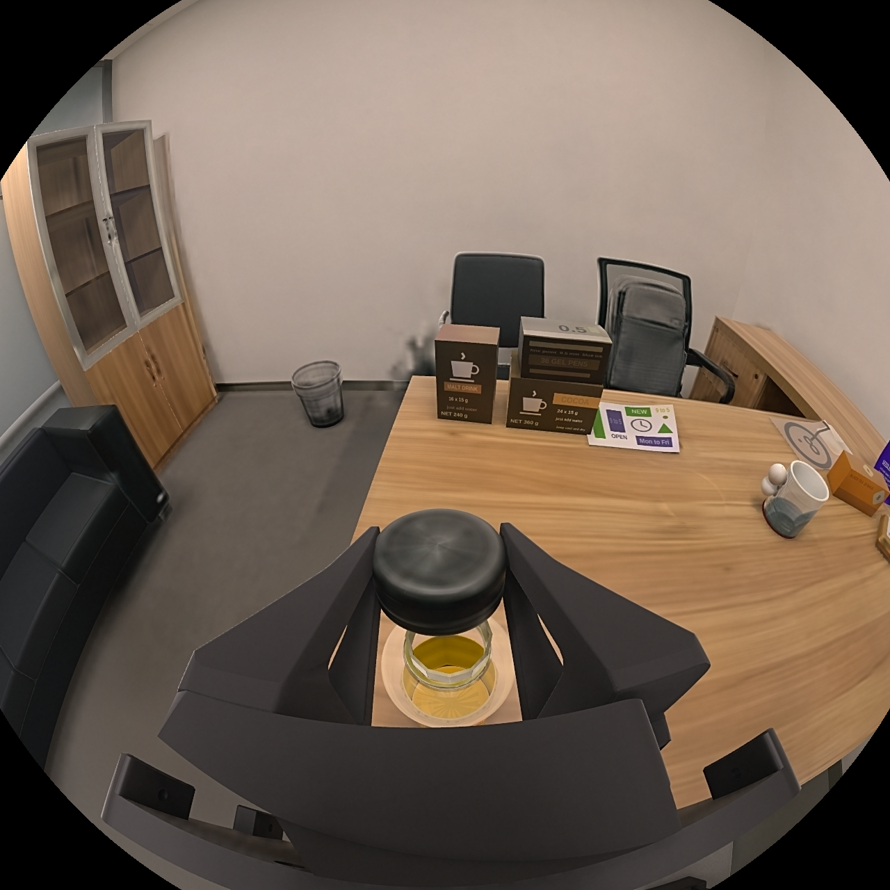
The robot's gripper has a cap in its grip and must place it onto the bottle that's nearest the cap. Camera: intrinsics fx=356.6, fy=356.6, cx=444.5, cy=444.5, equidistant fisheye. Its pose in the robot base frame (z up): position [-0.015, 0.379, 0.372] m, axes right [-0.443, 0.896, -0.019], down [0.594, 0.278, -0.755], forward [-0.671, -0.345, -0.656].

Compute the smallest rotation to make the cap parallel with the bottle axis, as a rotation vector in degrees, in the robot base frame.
[-7, 13, 0]
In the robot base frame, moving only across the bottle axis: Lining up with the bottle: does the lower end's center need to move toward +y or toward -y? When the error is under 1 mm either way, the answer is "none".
+y
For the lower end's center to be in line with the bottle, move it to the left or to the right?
right
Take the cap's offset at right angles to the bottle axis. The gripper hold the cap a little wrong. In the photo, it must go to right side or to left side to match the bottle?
Right side
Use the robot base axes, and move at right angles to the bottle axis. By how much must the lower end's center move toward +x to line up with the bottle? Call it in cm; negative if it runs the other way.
0.36
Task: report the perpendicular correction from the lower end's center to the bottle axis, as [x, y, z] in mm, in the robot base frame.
[3.6, 4.7, 0.0]
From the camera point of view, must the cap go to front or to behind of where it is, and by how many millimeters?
To front, 5.4 mm
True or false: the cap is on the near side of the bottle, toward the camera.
False
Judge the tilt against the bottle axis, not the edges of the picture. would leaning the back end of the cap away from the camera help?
no
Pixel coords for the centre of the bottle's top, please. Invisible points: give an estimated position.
[448, 636]
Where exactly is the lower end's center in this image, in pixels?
[439, 584]
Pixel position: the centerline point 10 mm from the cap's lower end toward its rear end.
[438, 563]
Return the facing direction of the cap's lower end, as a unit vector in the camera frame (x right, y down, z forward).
[0.02, 0.89, 0.45]
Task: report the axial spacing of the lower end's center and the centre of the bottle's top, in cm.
3.87
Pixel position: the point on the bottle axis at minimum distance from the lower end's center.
[447, 598]
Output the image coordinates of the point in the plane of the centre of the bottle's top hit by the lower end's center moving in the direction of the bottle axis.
[442, 624]
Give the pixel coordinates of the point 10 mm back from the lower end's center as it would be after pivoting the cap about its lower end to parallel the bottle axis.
[438, 569]
